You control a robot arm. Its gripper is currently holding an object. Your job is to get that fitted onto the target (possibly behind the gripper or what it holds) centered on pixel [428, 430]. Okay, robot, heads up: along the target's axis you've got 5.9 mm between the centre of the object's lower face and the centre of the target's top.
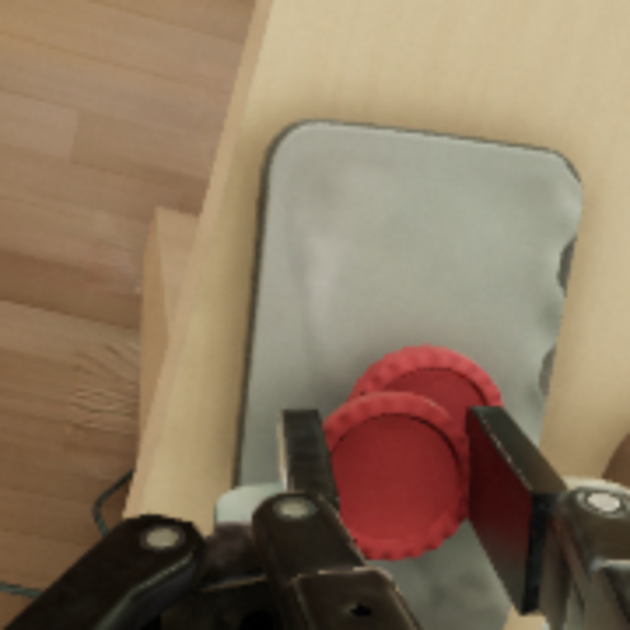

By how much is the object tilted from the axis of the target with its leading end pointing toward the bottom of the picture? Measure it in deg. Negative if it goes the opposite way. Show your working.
Leading end at (386, 471)
10 mm back along its center line: (396, 487)
If it were straight, that would be at (401, 491)
The difference has a component of 4.1 px toward the top of the picture
At about 5.12 px/mm, that's 4.1 / 5.12 = 0.8 mm
Its rear end leans asin(0.8 / 10) = 5° that way, so its leading end points toward the bottom of the picture
=> 5

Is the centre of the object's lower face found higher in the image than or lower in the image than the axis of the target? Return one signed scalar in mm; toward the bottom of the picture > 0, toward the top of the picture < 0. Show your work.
Leading end at (386, 471), target at (428, 430)
Gap along the axis ≈ 5.9 mm
Pushed straight on, it lands at (379, 459)
Its miss has a component of 27.9 px toward the bottom of the picture
Scale that way ≈ 4.75 px/mm
Offset = 27.9 / 4.75 = 5.9 mm
=> 5.9

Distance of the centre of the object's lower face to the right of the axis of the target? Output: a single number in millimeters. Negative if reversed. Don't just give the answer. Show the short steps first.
Leading end at (386, 471), target at (428, 430)
Gap along the axis ≈ 5.9 mm
Pushed straight on, it lands at (379, 459)
Its miss has a component of 47.7 px to the left
Scale that way ≈ 4.93 px/mm
Offset = 47.7 / 4.93 = 9.7 mm
=> -9.7
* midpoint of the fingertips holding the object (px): (388, 449)
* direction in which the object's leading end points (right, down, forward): [-0.01, -0.18, 0.98]
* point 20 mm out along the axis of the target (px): (462, 468)
